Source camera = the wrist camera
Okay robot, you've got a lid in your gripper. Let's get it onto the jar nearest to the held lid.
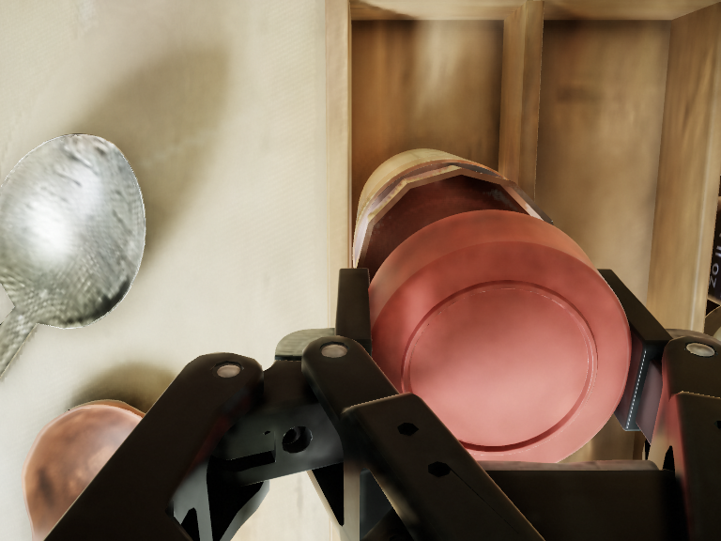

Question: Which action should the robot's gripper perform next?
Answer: Tilt the lid's tail end 10° toward the top of the picture, pivoting on its leading end. Shift the lid 4 mm left and 11 mm toward the top of the picture. Then push it straight on.

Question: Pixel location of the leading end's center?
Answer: [482, 327]

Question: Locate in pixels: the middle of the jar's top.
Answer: [459, 273]

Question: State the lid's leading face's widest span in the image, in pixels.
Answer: 247 px

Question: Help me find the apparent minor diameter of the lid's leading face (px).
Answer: 218 px

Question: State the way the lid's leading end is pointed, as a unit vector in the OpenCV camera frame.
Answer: [-0.01, -0.36, 0.93]

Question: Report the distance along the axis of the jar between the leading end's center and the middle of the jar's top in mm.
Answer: Unclear when looking along the axis: roughly 6 to 23 mm. A side view would settle it.

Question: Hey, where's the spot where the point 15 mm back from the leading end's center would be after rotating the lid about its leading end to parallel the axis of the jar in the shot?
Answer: [494, 347]

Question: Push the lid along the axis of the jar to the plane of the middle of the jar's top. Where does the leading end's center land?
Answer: [476, 317]
